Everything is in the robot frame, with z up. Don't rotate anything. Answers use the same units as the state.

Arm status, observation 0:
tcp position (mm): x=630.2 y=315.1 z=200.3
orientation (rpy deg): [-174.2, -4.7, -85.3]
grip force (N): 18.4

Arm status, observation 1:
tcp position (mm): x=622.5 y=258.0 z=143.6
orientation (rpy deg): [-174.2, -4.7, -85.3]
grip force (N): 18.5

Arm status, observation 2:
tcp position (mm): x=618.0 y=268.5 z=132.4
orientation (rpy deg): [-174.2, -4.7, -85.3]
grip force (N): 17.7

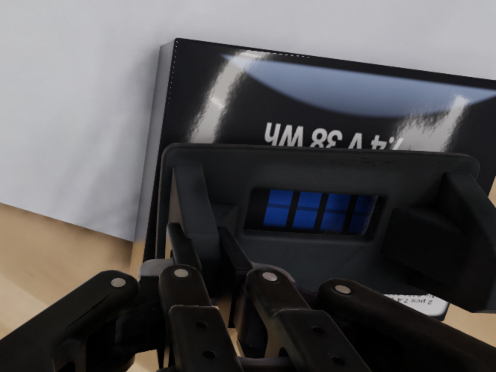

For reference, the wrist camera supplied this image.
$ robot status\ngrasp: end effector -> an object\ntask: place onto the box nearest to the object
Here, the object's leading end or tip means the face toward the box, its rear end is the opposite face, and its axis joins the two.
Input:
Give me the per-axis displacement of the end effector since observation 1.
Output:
x=-4.5 y=10.5 z=-11.2
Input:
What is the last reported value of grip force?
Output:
17.7 N
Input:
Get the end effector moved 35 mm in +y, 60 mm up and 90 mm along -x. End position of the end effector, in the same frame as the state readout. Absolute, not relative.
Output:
x=528.0 y=303.5 z=192.4
